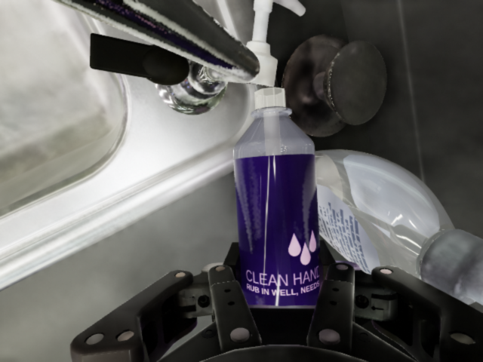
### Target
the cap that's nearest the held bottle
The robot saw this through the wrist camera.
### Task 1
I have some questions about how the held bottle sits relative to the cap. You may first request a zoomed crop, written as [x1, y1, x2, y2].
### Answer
[210, 60, 370, 220]
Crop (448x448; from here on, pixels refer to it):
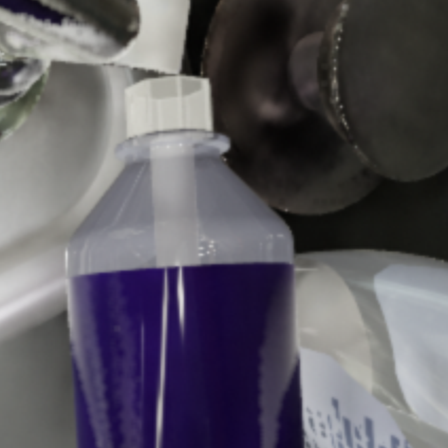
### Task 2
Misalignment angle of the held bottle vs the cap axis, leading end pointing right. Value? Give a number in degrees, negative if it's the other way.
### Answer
-11.4
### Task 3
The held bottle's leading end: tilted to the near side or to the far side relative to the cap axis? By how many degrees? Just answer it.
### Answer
16.0° to the far side
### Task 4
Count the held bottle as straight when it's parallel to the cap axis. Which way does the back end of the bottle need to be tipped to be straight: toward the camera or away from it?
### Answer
The back end needs to be tipped away from the camera.
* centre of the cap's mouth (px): (121,66)
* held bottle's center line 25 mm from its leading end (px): (174,208)
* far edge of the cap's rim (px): (122,67)
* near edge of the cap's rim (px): (120,64)
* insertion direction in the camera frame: [0.13, -0.94, -0.31]
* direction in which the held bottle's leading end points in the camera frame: [-0.06, -1.00, -0.03]
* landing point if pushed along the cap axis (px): (170,73)
